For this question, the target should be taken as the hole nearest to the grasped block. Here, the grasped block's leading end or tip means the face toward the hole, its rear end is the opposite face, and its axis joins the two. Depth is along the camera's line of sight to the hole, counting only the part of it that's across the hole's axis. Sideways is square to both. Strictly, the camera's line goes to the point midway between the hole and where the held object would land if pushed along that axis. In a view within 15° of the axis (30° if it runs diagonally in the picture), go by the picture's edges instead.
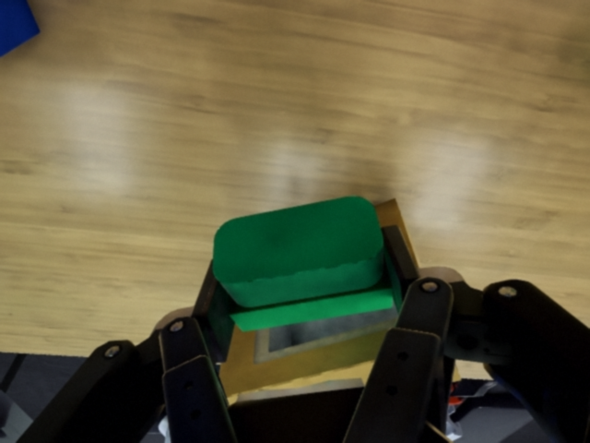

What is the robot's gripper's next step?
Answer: Tilt the grasped block's rear end 8 degrees to the left and 18 degrees further from the camera, pivoting on its leading end. Move the grasped block 1.1 mm to the right and 1.5 mm further from the camera. Then slide it straight in.
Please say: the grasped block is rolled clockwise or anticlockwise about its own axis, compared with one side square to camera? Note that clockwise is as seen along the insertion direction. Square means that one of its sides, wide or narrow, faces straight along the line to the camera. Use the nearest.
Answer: Clockwise
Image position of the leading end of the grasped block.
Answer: (311, 285)
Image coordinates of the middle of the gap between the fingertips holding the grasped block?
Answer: (305, 259)
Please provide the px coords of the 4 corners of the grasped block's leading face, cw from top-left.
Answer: (241, 266), (376, 242), (392, 307), (241, 332)
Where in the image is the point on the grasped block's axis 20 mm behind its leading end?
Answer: (303, 264)
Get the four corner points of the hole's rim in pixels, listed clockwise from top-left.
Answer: (270, 295), (387, 257), (403, 315), (268, 353)
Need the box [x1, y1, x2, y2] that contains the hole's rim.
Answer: [268, 257, 403, 353]
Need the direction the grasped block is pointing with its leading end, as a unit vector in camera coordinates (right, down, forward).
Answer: [0.19, 0.57, 0.80]
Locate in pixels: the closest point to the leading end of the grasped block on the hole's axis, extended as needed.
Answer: (311, 282)
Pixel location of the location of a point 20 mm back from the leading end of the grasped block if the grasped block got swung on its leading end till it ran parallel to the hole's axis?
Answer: (290, 258)
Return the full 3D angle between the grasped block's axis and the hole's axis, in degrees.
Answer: 19
